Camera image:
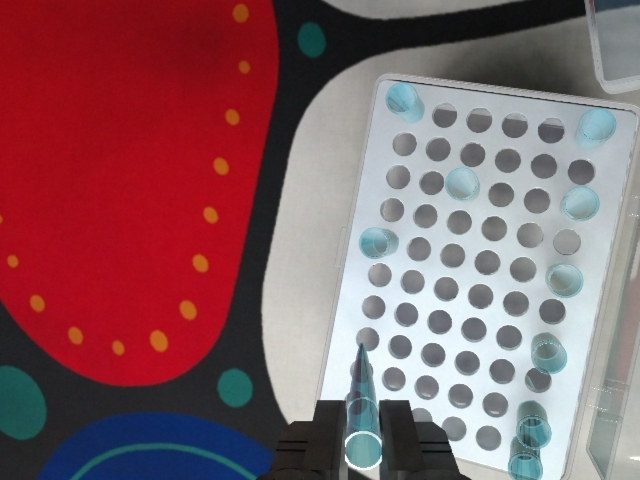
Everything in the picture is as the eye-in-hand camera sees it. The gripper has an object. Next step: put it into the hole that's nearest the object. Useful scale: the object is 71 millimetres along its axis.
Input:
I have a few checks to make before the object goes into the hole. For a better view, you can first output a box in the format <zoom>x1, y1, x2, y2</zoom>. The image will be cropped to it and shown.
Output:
<zoom>310, 300, 410, 400</zoom>
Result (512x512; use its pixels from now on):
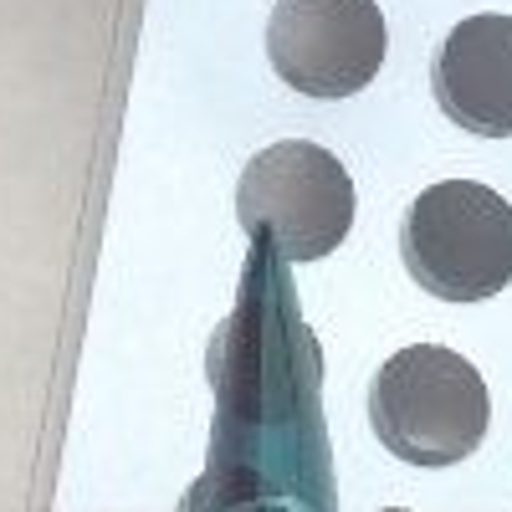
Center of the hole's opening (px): (295, 200)
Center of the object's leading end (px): (266, 229)
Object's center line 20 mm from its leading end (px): (267, 341)
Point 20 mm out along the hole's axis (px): (223, 257)
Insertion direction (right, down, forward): [0.27, -0.02, 0.96]
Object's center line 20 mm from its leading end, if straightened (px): (191, 289)
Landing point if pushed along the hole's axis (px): (269, 226)

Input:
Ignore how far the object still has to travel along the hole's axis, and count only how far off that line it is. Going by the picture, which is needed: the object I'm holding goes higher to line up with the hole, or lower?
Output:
higher

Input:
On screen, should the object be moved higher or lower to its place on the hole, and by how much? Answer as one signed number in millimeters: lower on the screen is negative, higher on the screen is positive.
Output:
+2 mm

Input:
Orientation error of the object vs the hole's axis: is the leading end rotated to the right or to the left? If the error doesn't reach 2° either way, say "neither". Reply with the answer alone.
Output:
Left

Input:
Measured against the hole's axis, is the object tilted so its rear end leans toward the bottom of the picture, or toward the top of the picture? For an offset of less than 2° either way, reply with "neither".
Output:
Down

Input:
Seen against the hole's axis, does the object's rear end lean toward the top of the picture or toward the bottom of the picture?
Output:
Down

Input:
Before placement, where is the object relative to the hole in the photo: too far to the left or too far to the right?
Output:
It's too far to the left.

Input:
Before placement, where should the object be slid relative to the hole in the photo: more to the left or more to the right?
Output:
It should be slid more to the right.
